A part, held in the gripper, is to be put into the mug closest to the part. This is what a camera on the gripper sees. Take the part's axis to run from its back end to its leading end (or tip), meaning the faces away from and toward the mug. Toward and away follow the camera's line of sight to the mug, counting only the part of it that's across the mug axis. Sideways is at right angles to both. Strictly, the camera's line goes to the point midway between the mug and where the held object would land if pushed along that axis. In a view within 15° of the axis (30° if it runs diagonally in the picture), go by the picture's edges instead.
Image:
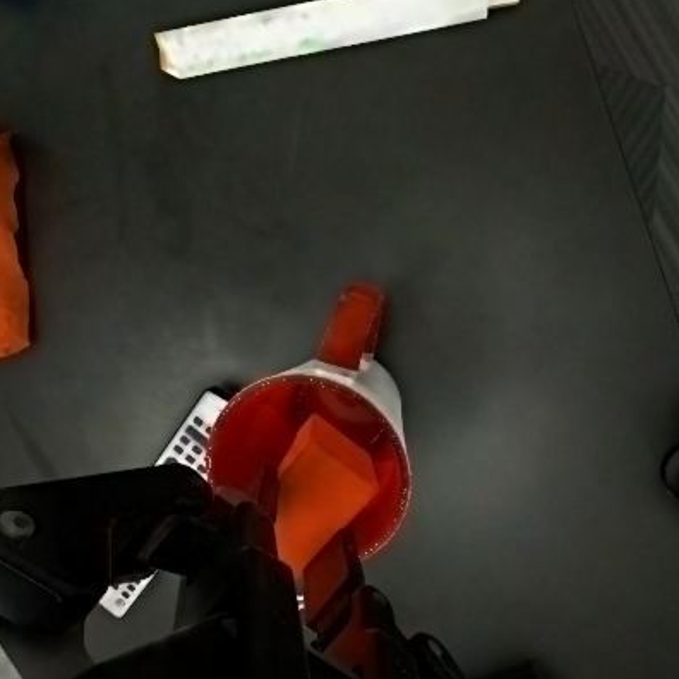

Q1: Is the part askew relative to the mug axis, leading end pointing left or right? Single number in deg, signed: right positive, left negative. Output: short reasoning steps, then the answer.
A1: Leading end at [295, 487]
30 mm back along its center line: [290, 528]
If it were straight, that would be at [272, 526]
The difference has a component of 16.7 px right
At about 2.89 px/mm, that's 16.7 / 2.89 = 5.8 mm
Its back end leans asin(5.8 / 30) = 11° that way, so its leading end points left
Final answer: -11

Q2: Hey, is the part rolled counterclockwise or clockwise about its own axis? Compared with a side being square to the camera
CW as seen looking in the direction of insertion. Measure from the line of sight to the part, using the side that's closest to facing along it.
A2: clockwise
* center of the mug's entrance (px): [302, 477]
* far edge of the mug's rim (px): [260, 549]
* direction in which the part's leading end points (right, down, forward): [-0.01, -0.24, 0.97]
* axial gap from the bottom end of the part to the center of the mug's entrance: 9.6 mm
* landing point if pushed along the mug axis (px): [301, 477]
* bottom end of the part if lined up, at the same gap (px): [296, 487]
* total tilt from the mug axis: 12 degrees
